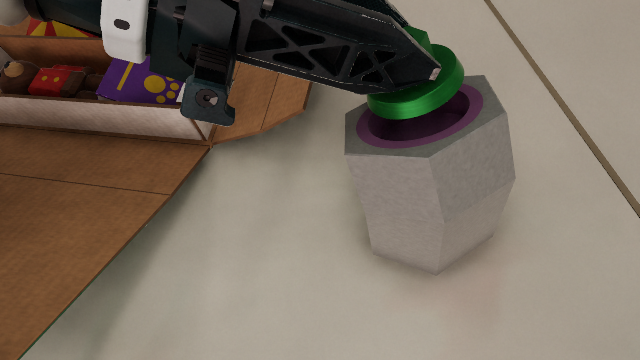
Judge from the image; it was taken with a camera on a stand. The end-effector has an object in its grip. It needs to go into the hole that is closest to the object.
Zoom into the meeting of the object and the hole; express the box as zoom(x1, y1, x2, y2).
zoom(350, 10, 530, 190)
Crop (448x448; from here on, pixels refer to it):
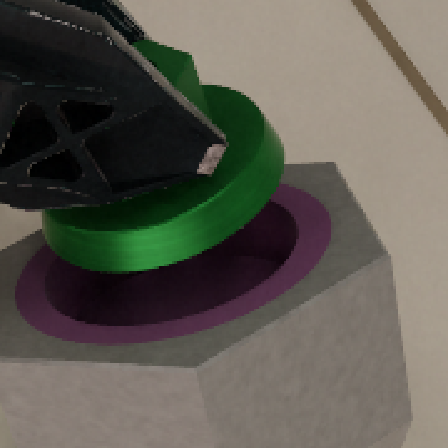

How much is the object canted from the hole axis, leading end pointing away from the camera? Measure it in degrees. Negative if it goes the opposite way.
11

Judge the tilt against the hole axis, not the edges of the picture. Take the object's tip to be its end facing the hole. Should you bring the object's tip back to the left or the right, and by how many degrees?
The left, 5°

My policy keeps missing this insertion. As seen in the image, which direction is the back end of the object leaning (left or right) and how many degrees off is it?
Left, 5 degrees

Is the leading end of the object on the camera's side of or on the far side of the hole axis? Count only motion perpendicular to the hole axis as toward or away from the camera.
Far side

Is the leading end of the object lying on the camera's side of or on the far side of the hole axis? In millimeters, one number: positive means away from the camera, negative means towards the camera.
5.5
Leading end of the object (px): (159, 189)
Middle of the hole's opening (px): (166, 255)
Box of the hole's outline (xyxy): [44, 193, 298, 326]
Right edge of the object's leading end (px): (282, 145)
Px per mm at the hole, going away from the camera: 2.7
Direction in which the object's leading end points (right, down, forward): [0.41, 0.64, 0.65]
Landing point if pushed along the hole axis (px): (171, 238)
